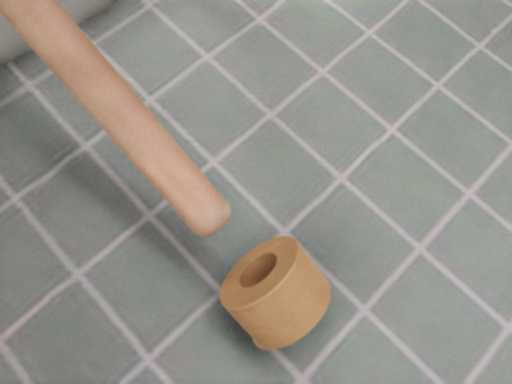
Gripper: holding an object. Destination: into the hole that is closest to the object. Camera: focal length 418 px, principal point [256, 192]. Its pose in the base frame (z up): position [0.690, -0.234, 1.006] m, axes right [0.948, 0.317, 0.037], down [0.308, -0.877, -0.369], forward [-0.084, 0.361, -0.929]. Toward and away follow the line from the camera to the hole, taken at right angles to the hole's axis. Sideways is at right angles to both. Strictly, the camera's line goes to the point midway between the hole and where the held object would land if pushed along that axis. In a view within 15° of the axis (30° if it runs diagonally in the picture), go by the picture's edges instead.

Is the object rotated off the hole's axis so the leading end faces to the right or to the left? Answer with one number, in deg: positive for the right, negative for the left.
1

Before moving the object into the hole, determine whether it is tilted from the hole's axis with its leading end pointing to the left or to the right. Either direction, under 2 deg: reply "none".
none

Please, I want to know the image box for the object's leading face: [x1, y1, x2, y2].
[203, 213, 233, 239]

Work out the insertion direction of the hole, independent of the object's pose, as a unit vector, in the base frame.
[0.75, -0.36, -0.55]

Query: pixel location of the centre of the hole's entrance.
[257, 269]

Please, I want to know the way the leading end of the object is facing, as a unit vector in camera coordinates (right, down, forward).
[0.62, 0.75, 0.22]

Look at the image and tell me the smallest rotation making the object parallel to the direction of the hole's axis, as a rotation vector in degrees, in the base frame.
[3, 6, 0]

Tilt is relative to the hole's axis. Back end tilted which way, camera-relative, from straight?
Away from the camera.

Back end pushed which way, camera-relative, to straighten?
Toward the camera.

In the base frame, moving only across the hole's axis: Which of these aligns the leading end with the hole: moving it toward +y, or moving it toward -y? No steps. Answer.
-y

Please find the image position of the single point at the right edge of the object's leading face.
[233, 213]

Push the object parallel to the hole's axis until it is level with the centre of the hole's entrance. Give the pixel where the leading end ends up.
[251, 265]

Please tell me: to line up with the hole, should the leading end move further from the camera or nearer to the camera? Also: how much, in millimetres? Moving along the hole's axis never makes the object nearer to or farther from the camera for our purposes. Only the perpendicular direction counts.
Nearer, 6 mm

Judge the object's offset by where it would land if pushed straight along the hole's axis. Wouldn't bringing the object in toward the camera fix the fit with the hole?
Yes

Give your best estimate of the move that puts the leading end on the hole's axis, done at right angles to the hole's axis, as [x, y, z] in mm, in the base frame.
[2.7, -1.7, 4.8]

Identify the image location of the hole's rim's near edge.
[265, 278]

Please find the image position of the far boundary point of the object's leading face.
[215, 223]

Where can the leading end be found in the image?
[218, 226]

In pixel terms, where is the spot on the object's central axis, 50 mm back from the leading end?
[119, 112]

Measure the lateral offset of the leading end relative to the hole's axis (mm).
6 mm
